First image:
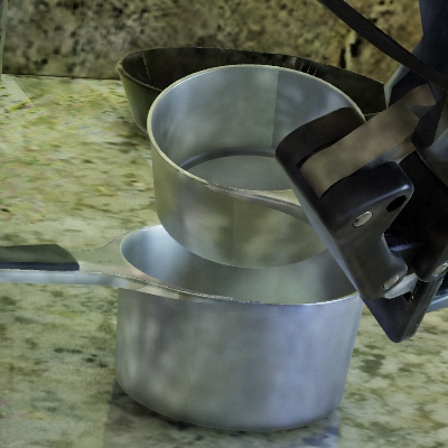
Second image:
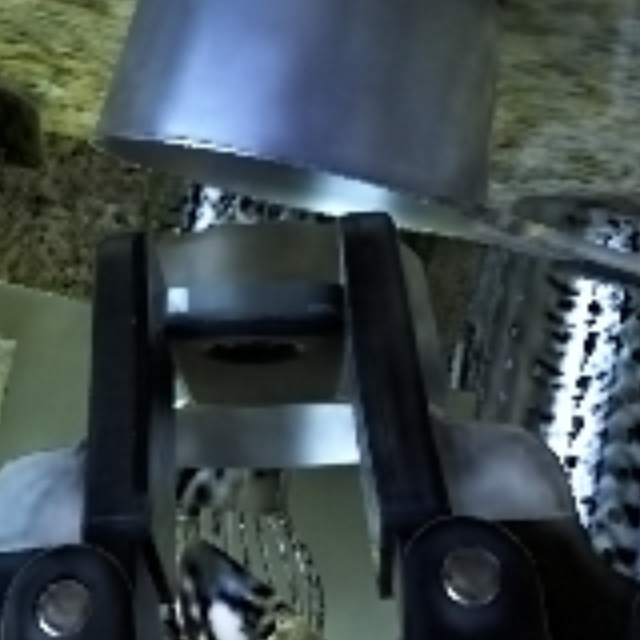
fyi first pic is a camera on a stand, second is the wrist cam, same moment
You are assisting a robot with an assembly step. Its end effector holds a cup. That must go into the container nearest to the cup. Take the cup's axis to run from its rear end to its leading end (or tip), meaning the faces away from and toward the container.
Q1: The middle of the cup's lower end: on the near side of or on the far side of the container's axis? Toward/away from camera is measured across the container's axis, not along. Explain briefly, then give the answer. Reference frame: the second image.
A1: The second image: leading end at (267, 271), container at (282, 187)
The first image: leading end at (252, 209), container at (245, 259)
Let g be the gap along the axis, d the offset away from the second image's camera, and s the offset to the right in the second image
s ≈ 0.6 mm
In the second image it looks 18.0 mm out along the axis: 1.0 g + 0.1 d = 18.0
In the first image it looks 0.0 mm across the axis (right is positive): -0.55 d - 0.84 s = 0.0
Solving: g = 18.1 mm, d = -0.9 mm
=> near side

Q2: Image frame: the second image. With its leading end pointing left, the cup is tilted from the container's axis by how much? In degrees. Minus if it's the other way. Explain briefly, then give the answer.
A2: Leading end at (267, 271)
30 mm back along its center line: (274, 417)
If it were straight, that would be at (236, 415)
The difference has a component of 36.8 px right
At about 4.97 px/mm, that's 36.8 / 4.97 = 7.4 mm
Its rear end leans asin(7.4 / 30) = 14° that way, so its leading end points left
=> 14

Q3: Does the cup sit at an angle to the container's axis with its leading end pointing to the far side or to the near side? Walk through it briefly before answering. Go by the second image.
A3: If it were straight, the cup would be seen about 89° from end-on
It's seen about 72° from end-on
Its rear end leans 89 - 72 = 17° to the near side, so its leading end points to the far side
=> far side
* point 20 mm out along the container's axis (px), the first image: (252, 203)
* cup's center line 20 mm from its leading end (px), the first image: (255, 161)
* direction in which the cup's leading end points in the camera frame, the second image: [-0.02, -0.88, 0.48]
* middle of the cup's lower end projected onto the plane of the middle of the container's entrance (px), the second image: (285, 187)
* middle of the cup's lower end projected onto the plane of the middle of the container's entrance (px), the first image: (245, 260)
